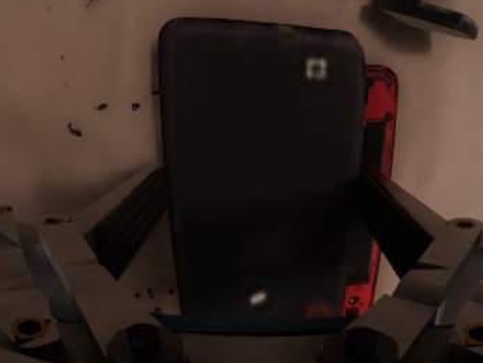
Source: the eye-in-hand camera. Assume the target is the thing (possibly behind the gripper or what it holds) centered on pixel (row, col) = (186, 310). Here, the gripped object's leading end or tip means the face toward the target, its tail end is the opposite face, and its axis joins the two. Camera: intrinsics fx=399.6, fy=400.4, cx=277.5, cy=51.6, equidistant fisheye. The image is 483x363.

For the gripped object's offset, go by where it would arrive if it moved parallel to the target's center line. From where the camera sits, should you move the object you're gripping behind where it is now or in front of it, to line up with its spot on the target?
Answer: In front
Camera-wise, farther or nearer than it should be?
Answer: Farther
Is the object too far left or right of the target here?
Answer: left
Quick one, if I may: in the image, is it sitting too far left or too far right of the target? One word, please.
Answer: left
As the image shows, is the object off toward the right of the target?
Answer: No
